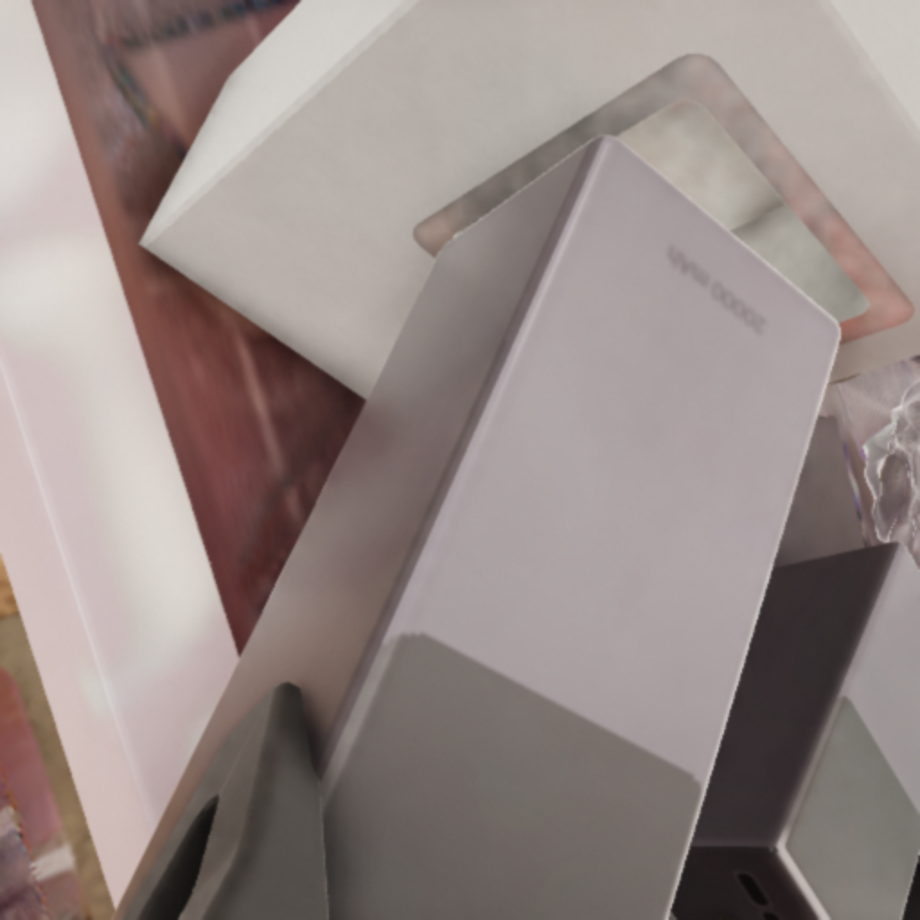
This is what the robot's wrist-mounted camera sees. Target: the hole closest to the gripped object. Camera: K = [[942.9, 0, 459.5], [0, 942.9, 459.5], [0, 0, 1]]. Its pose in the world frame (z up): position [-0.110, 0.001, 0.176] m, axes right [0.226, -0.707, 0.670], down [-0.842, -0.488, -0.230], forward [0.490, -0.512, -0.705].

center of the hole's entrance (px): (654, 273)
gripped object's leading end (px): (630, 278)
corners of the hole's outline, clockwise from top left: (444, 239), (691, 90), (876, 309), (629, 396)
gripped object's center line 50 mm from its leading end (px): (524, 544)
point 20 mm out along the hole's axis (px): (639, 360)
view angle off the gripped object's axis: 56°
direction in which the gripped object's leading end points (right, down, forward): [0.38, -0.86, 0.34]
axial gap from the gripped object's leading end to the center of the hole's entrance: 10.6 mm
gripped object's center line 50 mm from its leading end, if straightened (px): (582, 542)
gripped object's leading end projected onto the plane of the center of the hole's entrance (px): (639, 233)
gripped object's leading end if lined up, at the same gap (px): (647, 318)
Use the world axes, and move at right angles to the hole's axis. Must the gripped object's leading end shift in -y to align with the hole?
yes
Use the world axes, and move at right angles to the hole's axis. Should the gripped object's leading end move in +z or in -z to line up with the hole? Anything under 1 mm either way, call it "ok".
-z
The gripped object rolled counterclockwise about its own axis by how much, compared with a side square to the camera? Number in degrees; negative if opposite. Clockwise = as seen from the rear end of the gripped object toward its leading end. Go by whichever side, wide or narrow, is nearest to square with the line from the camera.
-28
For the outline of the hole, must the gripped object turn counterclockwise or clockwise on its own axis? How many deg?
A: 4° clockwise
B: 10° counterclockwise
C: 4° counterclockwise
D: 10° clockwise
D
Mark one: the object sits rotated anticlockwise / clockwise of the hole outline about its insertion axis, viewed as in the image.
anticlockwise
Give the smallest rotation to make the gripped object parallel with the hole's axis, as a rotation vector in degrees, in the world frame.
[0, 12, 1]
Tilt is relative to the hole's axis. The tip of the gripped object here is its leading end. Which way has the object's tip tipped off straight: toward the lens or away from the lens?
Toward the lens, by 8°.
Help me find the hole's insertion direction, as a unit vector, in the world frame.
[1.00, 0.00, 0.00]
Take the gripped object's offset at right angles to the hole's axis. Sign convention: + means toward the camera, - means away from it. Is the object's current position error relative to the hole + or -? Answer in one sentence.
The error is +.
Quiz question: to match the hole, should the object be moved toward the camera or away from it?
Away from it
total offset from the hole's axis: 10.2 mm
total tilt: 12°
